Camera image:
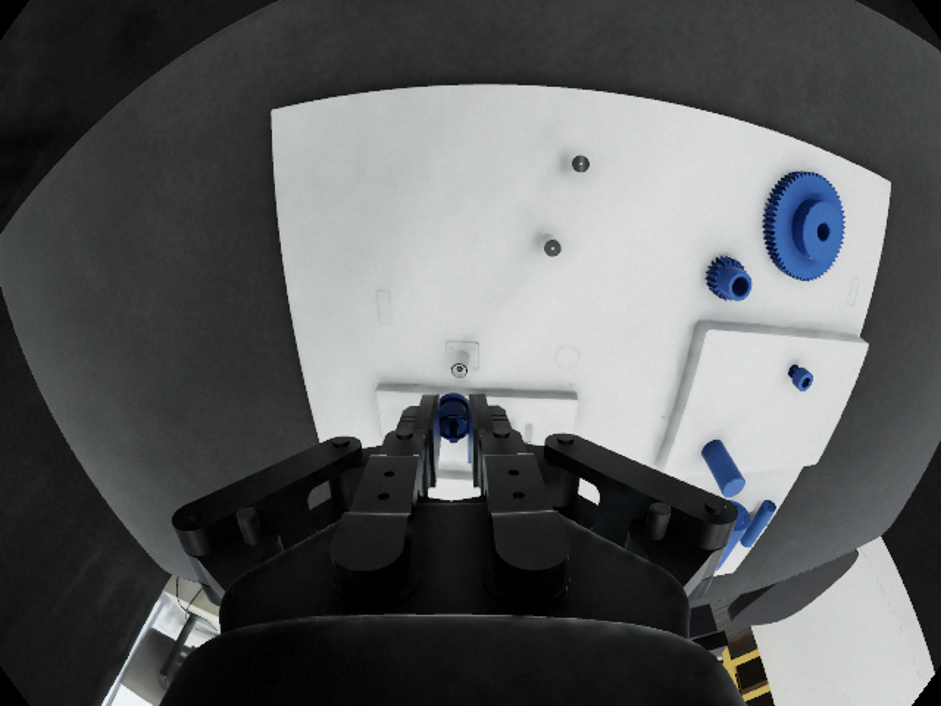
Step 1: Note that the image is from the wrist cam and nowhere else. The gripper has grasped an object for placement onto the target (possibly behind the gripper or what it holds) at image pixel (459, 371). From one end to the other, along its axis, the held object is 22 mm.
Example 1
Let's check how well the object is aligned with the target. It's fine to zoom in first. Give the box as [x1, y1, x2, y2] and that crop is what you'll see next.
[380, 320, 530, 470]
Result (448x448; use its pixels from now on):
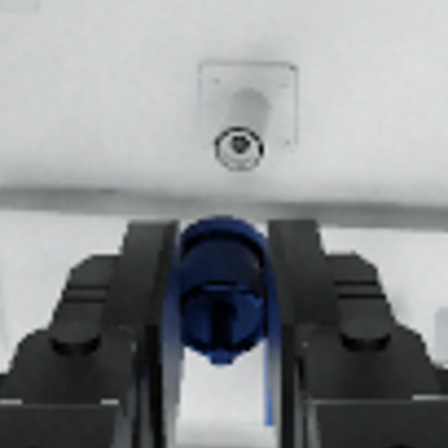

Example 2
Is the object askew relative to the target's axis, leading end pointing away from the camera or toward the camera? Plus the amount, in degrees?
0°

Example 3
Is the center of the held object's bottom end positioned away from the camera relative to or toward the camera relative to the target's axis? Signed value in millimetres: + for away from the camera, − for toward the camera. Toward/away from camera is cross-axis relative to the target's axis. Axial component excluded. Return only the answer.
-3.1

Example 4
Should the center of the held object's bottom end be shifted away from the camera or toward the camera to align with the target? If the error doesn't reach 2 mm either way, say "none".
Away

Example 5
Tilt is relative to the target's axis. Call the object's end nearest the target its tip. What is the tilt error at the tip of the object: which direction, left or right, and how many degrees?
Left, 7°
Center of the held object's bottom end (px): [221, 255]
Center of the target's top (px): [238, 150]
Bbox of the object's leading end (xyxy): [170, 214, 270, 295]
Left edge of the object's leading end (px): [171, 248]
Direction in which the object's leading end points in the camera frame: [-0.03, -0.47, 0.88]
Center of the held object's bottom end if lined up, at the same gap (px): [210, 271]
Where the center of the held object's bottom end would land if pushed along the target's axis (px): [247, 136]
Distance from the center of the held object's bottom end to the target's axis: 3.3 mm
